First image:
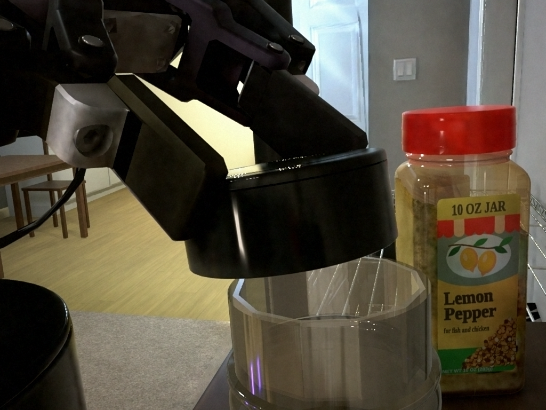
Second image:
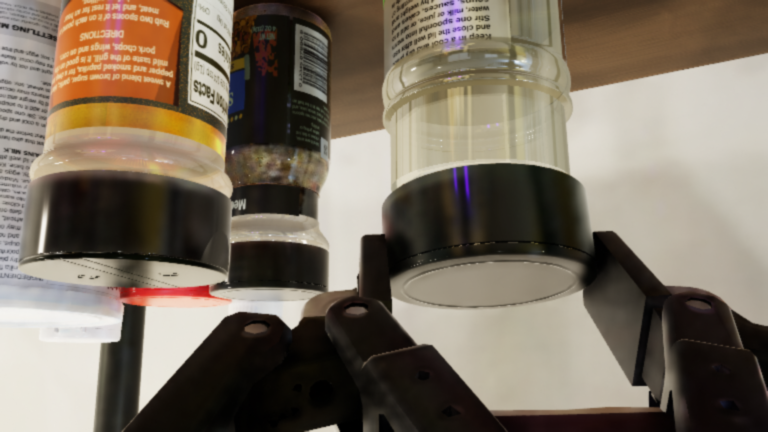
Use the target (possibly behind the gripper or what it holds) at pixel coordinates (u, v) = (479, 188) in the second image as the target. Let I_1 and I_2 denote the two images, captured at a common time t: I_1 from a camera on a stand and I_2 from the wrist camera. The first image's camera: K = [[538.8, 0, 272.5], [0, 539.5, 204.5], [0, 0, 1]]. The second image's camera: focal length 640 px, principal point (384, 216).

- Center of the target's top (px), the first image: (327, 283)
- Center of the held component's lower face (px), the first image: (292, 248)
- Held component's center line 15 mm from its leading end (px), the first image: (283, 191)
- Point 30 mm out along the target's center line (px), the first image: (320, 165)
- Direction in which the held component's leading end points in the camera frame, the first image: [0.17, 0.98, 0.12]
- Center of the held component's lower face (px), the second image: (482, 207)
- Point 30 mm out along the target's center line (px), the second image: (484, 292)
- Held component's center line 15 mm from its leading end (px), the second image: (486, 260)
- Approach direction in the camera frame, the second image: [-0.01, -0.97, 0.24]
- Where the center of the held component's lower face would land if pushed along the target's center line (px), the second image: (480, 178)
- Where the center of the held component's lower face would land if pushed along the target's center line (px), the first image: (294, 277)
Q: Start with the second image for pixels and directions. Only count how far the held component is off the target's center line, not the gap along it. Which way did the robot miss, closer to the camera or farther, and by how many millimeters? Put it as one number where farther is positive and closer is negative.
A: -9.7 mm
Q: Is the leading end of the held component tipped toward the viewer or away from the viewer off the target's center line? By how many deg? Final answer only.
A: Away, 7 degrees
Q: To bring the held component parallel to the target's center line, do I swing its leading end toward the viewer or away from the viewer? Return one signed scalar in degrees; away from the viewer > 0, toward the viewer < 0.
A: -7
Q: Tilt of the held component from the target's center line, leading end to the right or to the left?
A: Left
